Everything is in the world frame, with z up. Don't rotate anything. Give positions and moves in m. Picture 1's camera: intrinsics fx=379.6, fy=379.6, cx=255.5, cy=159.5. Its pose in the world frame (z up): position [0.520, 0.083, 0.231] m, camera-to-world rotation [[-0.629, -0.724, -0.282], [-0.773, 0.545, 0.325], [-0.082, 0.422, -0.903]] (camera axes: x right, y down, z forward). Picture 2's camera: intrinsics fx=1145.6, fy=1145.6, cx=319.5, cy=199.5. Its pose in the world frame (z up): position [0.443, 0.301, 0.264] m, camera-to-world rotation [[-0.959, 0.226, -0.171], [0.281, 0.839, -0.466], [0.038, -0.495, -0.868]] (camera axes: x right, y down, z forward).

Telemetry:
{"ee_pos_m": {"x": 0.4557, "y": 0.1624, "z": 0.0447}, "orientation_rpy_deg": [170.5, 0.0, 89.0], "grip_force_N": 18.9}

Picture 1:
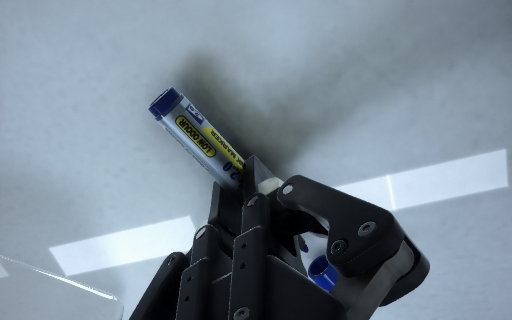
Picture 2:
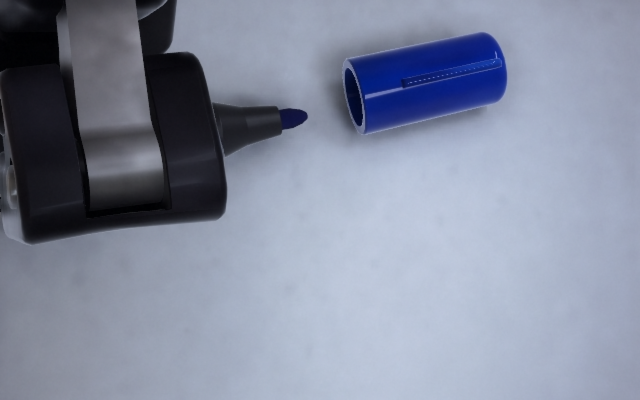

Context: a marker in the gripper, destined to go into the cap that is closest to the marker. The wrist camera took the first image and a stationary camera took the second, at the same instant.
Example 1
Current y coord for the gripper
0.1624 m
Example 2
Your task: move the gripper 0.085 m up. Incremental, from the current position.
{"x": 0.0000, "y": 0.0000, "z": 0.0850}
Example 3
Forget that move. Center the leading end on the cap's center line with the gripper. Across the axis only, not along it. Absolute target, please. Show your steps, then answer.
Now at {"x": 0.4557, "y": 0.1624, "z": 0.0447}
Move by {"x": 0.0000, "y": -0.0006, "z": 0.0023}
x: 0.4557 + 0.0000 = 0.4557
y: 0.1624 - 0.0006 = 0.1618
z: 0.0447 + 0.0023 = 0.0470
Final answer: {"x": 0.4557, "y": 0.1618, "z": 0.0470}
